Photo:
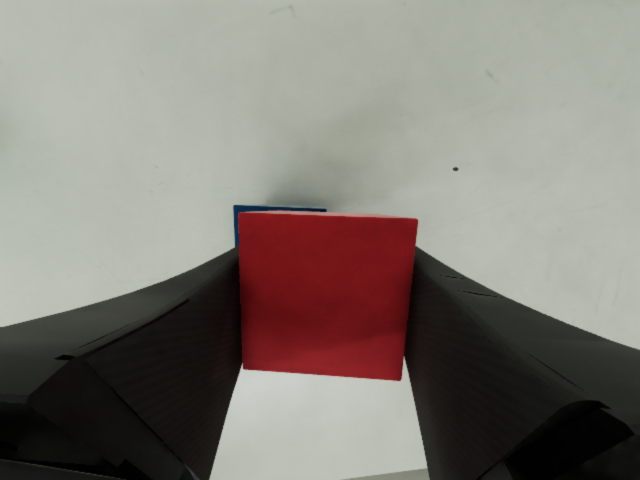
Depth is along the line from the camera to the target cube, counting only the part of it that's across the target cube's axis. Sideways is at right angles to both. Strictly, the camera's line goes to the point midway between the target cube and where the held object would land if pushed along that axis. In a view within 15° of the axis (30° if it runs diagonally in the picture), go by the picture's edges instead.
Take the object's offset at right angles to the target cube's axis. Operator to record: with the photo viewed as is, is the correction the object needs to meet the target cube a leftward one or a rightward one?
Leftward
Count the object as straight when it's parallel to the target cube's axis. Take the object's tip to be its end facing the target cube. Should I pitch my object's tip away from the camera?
No.
